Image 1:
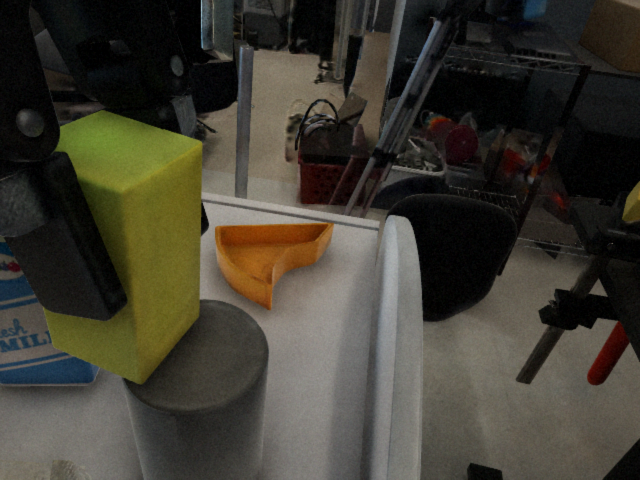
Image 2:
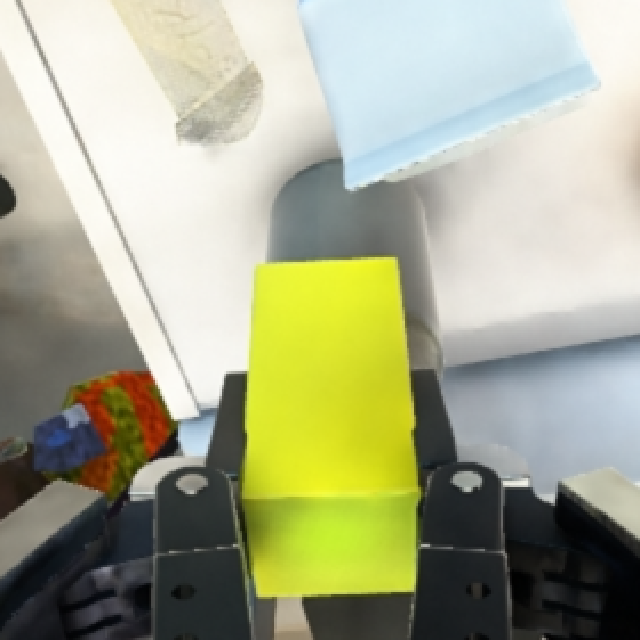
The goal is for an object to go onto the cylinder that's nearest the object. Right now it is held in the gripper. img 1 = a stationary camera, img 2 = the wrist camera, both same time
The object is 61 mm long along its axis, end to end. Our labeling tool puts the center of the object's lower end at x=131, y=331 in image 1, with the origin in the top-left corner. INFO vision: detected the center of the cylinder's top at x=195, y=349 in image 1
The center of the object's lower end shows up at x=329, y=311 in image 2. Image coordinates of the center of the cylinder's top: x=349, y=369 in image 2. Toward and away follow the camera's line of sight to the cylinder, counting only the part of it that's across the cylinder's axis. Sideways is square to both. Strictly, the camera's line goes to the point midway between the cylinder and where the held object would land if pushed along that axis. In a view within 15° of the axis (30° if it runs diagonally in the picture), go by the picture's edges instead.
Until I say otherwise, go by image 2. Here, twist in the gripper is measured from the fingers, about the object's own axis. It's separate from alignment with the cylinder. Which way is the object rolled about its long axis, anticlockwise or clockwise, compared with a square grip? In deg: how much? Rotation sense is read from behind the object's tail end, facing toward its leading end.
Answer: anticlockwise, 1°
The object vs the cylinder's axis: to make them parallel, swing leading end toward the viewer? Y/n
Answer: no
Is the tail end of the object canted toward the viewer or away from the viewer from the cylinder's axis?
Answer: away
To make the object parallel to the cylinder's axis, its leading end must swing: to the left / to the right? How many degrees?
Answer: right, 1°
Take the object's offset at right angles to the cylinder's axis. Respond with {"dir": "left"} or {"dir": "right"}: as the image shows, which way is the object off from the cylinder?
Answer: {"dir": "left"}
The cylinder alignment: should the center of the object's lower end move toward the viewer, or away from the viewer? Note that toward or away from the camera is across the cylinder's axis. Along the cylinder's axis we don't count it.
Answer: away
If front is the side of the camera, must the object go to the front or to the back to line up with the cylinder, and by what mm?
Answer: To the back, 19.3 mm.
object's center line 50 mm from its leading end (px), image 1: x=115, y=186
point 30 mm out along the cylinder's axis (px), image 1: x=188, y=273
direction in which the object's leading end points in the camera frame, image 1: [-0.17, 0.80, 0.58]
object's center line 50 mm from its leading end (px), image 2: x=333, y=497
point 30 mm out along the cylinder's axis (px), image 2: x=350, y=465
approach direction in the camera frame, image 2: [0.02, -0.61, 0.79]
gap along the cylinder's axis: 2.8 mm
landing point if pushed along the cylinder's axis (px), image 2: x=329, y=303
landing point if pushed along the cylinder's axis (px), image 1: x=132, y=337
